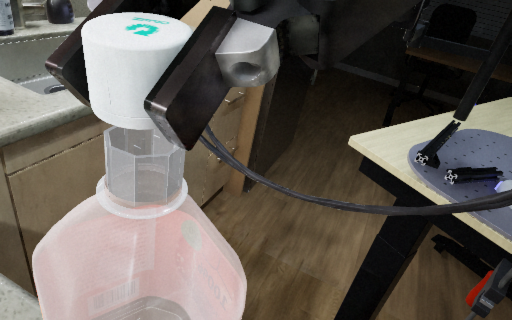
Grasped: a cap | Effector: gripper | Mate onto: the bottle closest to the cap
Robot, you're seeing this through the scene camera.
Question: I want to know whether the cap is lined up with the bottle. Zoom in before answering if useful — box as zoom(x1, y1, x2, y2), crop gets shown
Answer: zoom(60, 0, 280, 220)
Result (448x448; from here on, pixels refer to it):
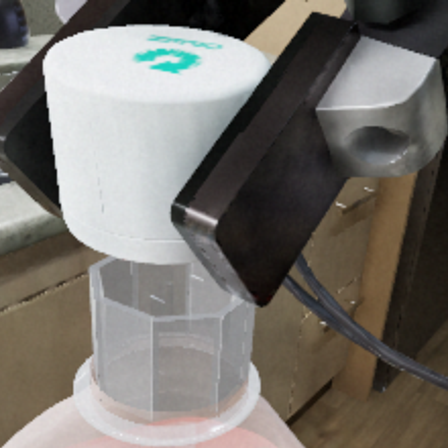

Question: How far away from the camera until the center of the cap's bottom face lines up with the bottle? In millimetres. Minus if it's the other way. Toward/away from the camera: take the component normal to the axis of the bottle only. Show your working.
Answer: Lower end at (177, 208), bottle at (173, 278)
Gap along the axis ≈ 12.8 mm
Pushed straight on, it lands at (175, 278)
Its miss has a component of 0.2 px farther from the camera
Scale that way ≈ 2.98 px/mm
Offset = 0.2 / 2.98 = 0.1 mm
Answer: -0.1

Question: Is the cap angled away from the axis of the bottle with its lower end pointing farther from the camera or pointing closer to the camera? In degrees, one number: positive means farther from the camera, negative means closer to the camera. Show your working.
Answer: Lower end at (177, 208)
20 mm back along its center line: (165, 81)
If it were straight, that would be at (180, 78)
The difference has a component of 3.3 px closer to the camera
At about 1.9 px/mm, that's 3.3 / 1.9 = 1.7 mm
Its upper end leans asin(1.7 / 20) = 5° that way, so its lower end points farther from the camera
Answer: 5

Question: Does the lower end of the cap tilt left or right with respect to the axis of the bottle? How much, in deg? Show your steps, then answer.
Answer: Lower end at (177, 208)
20 mm back along its center line: (165, 81)
If it were straight, that would be at (180, 78)
The difference has a component of 14.9 px left
At about 7.52 px/mm, that's 14.9 / 7.52 = 2.0 mm
Its upper end leans asin(2.0 / 20) = 6° that way, so its lower end points right
Answer: 6 deg right

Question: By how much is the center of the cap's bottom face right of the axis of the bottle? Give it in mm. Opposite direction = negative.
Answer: 0.3
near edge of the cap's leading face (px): (177, 265)
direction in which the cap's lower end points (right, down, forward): [-0.12, 0.78, 0.62]
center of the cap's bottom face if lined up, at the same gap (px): (175, 208)
